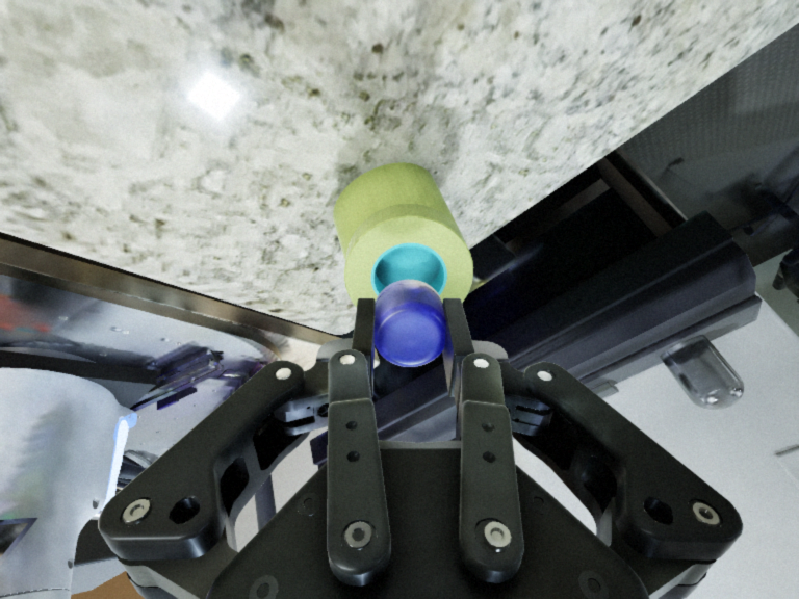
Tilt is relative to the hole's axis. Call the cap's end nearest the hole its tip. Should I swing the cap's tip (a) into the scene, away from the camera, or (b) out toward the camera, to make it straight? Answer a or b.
b

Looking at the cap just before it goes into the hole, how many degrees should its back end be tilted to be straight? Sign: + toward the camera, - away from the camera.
-6°

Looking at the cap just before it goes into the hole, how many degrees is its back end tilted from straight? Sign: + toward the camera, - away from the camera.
+6°

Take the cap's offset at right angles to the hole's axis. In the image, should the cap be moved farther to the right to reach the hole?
Yes

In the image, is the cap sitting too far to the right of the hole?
No

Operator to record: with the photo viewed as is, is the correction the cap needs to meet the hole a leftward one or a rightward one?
Rightward
